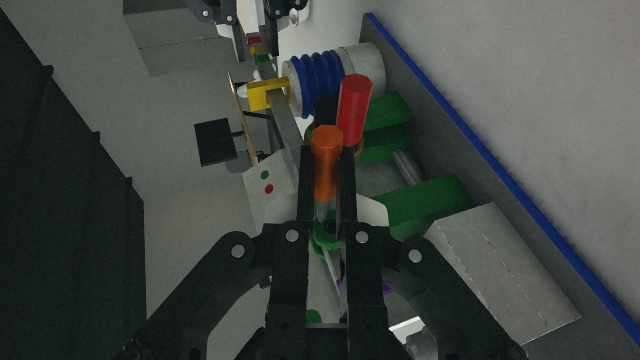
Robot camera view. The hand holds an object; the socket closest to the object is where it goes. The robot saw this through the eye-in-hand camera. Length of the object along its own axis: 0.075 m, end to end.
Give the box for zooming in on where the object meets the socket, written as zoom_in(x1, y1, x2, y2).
zoom_in(270, 170, 370, 270)
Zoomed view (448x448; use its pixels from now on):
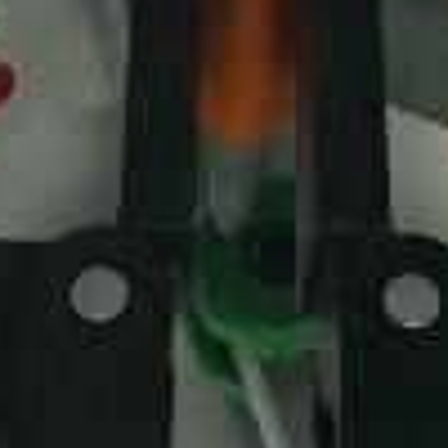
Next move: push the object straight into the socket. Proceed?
No. Shift the object 7.4 mm right and 2.0 mm toward the camera. Then slide it straight in.
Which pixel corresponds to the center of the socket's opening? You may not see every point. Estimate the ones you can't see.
(278, 253)
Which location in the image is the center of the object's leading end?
(228, 224)
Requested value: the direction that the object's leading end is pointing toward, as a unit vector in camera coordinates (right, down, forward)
[-0.03, 0.57, 0.82]
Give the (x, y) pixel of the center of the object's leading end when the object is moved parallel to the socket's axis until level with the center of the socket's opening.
(227, 231)
